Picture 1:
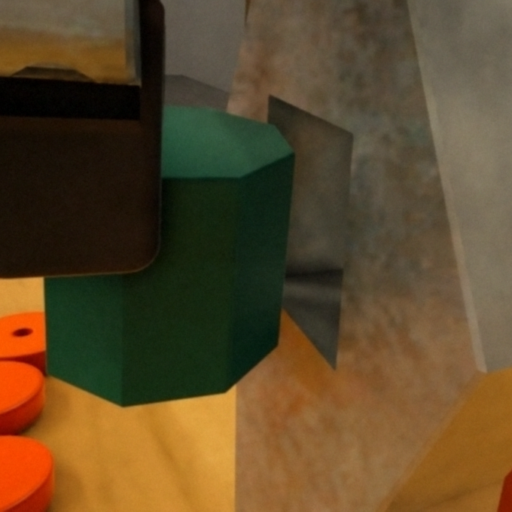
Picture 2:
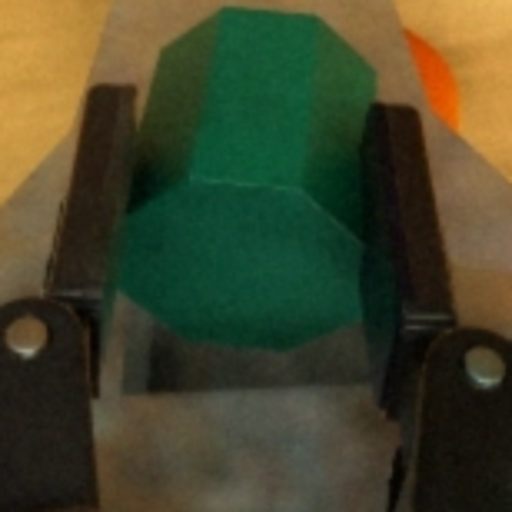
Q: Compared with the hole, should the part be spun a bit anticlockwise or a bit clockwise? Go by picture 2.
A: anticlockwise

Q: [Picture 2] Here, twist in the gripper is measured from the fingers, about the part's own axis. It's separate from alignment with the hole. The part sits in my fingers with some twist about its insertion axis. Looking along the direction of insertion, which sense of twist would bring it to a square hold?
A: Counterclockwise

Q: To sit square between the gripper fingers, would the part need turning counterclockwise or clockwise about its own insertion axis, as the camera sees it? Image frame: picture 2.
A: Counterclockwise

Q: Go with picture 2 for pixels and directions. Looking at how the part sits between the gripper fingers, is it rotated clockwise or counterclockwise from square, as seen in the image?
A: Clockwise

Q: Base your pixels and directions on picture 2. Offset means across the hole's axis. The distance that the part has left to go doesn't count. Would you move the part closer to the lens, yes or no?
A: Yes

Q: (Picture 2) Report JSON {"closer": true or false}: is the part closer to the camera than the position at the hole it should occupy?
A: {"closer": false}

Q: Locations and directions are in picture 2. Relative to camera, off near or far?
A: Far

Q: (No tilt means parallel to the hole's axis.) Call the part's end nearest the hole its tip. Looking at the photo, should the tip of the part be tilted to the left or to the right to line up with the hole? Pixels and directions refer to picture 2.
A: To the right.
